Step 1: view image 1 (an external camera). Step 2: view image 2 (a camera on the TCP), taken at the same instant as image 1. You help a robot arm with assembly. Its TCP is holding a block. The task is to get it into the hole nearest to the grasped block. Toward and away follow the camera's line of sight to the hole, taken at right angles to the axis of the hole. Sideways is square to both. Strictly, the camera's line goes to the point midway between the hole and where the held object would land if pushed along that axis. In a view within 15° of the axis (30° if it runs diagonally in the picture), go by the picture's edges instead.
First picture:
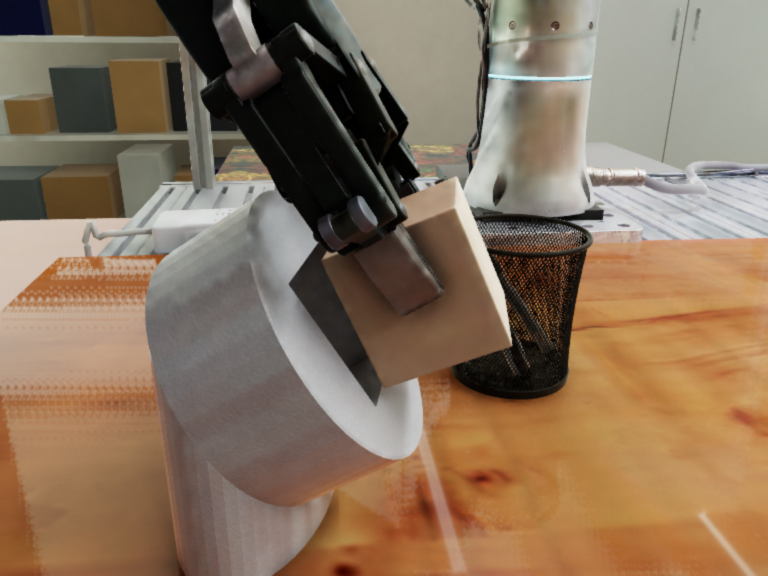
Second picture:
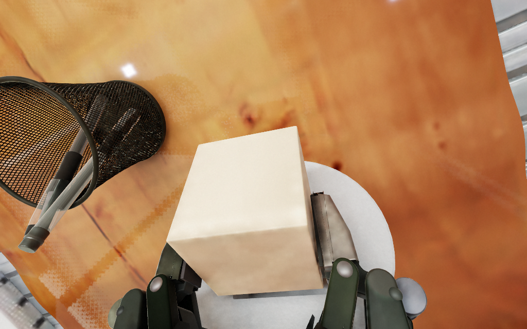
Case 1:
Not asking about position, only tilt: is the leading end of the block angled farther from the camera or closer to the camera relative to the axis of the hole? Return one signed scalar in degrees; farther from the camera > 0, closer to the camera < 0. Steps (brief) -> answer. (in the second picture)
If it were straight, the block would be seen about 25° from end-on
It's seen about 34° from end-on
Its back end leans 34 - 25 = 9° farther from the camera, so its leading end points closer to the camera
So: -9
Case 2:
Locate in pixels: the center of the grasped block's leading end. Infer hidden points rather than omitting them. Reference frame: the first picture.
[363, 300]
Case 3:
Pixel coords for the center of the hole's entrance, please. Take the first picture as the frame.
[346, 317]
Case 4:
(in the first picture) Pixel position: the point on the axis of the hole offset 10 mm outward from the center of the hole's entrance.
[364, 308]
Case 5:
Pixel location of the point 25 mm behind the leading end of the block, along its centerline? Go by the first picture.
[413, 281]
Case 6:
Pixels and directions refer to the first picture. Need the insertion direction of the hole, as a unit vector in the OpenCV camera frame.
[-0.83, 0.46, 0.30]
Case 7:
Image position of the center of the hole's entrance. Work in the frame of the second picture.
[280, 241]
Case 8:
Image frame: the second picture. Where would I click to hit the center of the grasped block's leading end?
[269, 239]
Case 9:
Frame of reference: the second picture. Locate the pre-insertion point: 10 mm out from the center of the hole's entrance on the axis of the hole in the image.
[277, 235]
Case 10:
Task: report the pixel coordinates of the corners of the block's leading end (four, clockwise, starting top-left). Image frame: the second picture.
[231, 205], [311, 193], [323, 289], [217, 296]
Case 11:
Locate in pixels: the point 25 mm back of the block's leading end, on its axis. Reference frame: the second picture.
[258, 216]
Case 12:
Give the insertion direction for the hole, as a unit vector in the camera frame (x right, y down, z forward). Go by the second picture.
[0.24, 0.60, 0.76]
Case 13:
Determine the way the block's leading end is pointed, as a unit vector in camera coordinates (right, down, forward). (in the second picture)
[0.25, 0.71, 0.66]
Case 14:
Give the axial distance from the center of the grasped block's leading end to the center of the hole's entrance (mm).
9.7
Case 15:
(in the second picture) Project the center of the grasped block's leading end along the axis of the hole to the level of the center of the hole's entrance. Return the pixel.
[272, 245]
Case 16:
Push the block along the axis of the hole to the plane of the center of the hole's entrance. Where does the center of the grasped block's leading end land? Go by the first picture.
[345, 309]
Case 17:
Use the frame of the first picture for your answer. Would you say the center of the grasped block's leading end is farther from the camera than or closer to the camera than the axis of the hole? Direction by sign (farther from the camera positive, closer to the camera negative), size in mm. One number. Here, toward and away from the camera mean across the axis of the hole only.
4.2
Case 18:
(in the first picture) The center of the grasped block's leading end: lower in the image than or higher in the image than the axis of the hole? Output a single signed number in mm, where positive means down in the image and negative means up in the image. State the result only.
-3.4
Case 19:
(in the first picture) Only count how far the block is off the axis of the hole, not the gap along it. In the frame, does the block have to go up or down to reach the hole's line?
It has to go down in the frame.
